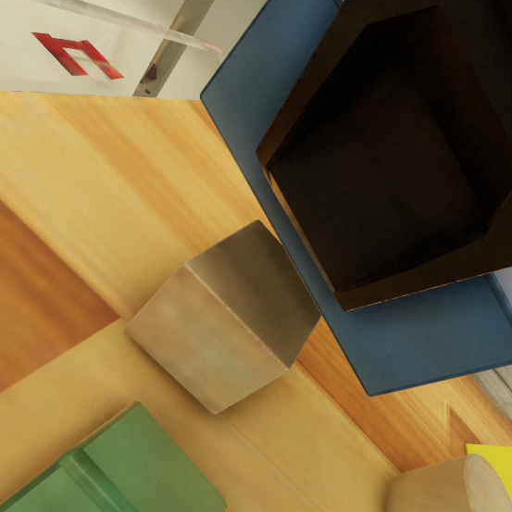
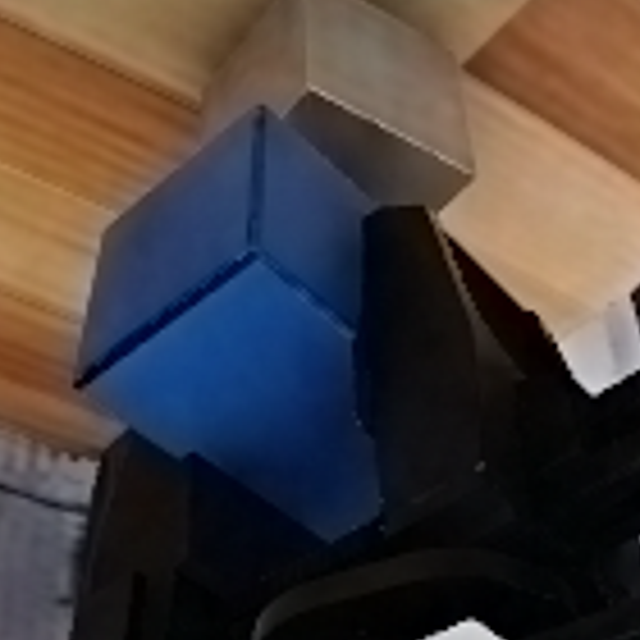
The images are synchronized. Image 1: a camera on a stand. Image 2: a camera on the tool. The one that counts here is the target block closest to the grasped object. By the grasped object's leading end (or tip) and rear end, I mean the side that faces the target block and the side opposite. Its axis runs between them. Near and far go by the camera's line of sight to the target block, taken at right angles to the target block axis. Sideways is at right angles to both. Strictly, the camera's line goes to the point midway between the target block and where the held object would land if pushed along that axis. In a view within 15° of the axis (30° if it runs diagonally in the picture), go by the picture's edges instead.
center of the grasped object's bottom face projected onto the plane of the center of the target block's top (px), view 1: [271, 278]
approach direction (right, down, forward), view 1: [-0.71, 0.51, 0.48]
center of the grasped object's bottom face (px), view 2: [340, 301]
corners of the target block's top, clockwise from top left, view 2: [306, 84], [482, 178], [357, 292], [190, 218]
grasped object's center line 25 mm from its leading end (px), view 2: [345, 442]
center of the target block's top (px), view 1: [272, 284]

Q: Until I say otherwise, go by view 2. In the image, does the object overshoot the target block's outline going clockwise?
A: Yes.

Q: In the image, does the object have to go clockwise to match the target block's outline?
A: No.
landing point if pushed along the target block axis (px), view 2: [335, 205]

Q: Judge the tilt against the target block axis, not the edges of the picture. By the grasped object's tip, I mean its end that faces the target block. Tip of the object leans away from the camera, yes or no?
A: Yes

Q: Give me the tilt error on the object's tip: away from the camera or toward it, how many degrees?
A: Away from the camera, 8°
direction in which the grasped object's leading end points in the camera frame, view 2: [0.04, -0.70, 0.71]
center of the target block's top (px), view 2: [334, 197]
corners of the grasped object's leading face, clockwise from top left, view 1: [194, 95], [294, 113], [414, 330], [367, 401]
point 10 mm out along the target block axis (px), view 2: [337, 249]
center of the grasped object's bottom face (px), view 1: [324, 234]
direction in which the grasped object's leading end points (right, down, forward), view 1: [-0.73, 0.39, 0.56]

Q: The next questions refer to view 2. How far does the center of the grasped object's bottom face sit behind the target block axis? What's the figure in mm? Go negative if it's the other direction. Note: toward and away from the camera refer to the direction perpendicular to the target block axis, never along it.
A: 1.6

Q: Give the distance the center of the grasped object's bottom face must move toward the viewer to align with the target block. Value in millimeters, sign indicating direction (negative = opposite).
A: 1.6

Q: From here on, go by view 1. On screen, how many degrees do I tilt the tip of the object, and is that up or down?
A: 6°, down

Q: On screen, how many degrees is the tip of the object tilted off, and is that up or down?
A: 6°, up

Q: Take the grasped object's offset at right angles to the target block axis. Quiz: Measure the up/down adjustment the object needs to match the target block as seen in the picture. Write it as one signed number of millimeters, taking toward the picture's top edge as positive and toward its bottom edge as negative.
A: -1.1 mm

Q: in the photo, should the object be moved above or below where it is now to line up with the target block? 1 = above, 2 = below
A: 2
